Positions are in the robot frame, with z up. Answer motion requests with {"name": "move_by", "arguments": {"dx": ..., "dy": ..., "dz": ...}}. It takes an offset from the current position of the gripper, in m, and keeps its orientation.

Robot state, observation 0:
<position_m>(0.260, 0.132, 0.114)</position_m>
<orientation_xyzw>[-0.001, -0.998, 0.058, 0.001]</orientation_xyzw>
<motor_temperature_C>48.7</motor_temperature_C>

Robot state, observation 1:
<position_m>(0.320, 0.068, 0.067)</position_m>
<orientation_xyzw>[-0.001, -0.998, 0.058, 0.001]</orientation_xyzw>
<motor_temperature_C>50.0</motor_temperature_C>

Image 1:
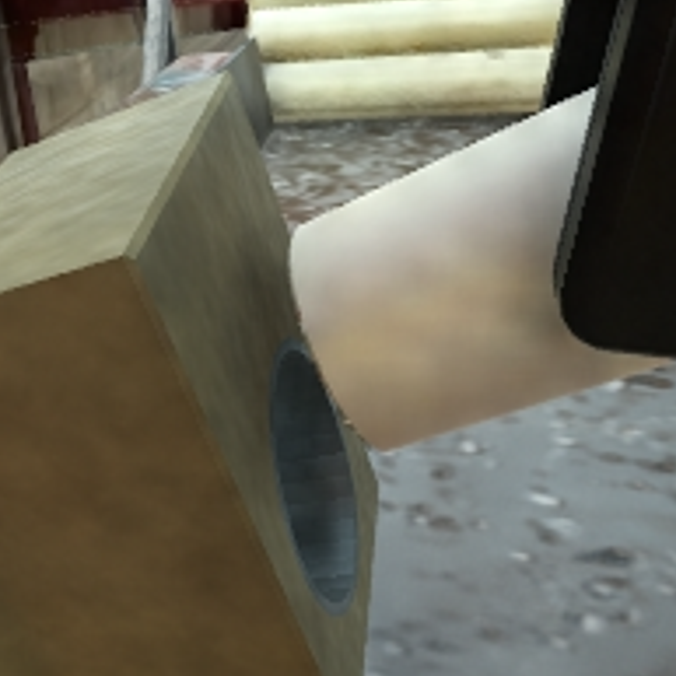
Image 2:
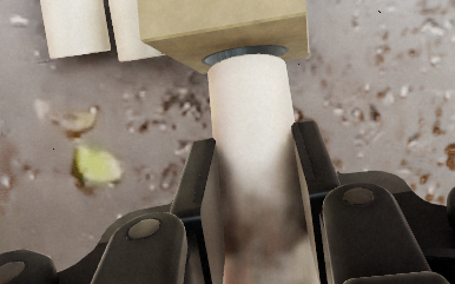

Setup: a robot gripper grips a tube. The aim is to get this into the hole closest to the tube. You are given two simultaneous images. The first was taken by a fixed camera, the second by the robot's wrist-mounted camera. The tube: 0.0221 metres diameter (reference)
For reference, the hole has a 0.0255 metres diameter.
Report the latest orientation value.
[-0.001, -0.998, 0.058, 0.001]

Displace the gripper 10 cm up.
{"name": "move_by", "arguments": {"dx": 0.000, "dy": 0.000, "dz": 0.100}}

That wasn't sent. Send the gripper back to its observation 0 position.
{"name": "move_by", "arguments": {"dx": -0.060, "dy": 0.064, "dz": 0.047}}
